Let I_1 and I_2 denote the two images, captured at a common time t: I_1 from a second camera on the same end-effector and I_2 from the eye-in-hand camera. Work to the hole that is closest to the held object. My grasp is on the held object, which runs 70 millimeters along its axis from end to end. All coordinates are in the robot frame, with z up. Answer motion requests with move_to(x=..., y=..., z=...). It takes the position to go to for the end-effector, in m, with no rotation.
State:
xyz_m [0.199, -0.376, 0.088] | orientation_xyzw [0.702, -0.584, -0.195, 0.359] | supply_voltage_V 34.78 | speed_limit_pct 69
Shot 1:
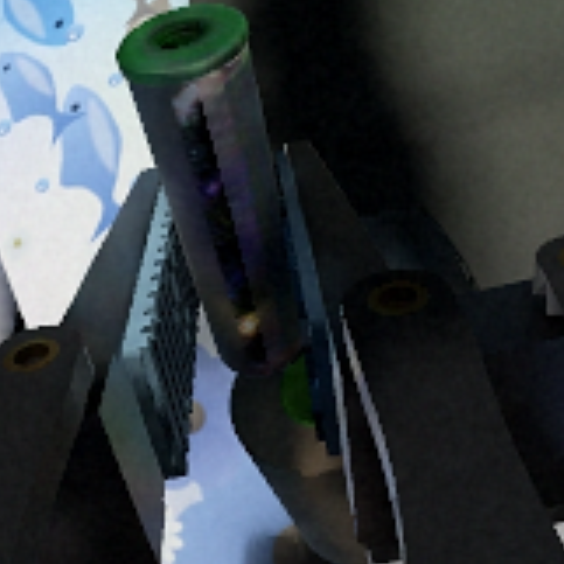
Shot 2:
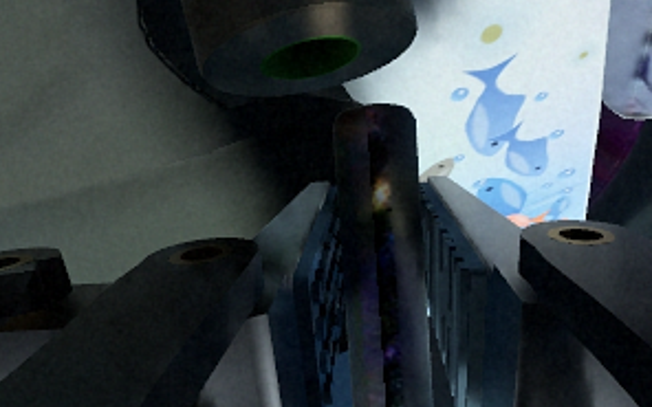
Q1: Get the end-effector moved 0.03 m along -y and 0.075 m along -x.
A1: move_to(x=0.124, y=-0.406, z=0.088)
